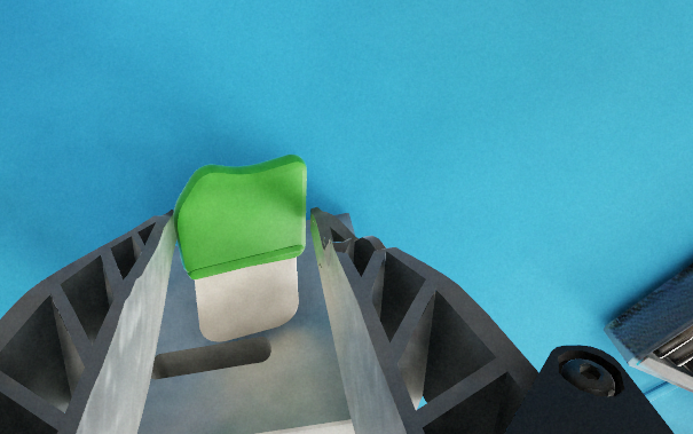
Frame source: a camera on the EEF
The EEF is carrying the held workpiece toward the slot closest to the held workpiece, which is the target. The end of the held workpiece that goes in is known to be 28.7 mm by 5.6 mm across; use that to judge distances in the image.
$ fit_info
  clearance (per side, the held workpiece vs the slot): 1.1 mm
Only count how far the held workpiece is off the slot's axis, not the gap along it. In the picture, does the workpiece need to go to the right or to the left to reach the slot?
It needs to go to the left.

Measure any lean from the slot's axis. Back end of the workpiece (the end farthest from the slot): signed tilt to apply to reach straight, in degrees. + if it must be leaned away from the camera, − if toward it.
2.7°

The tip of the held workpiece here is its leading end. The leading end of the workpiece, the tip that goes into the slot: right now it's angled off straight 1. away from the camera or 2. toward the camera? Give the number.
1

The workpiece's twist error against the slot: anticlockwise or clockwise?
The twist error is anticlockwise.

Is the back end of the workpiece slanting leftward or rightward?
It slants rightward.

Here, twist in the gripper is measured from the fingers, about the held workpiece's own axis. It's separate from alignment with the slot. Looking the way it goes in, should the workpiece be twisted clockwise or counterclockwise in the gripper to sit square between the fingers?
It should be twisted clockwise in the gripper.

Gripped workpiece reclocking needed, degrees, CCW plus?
-16.5°
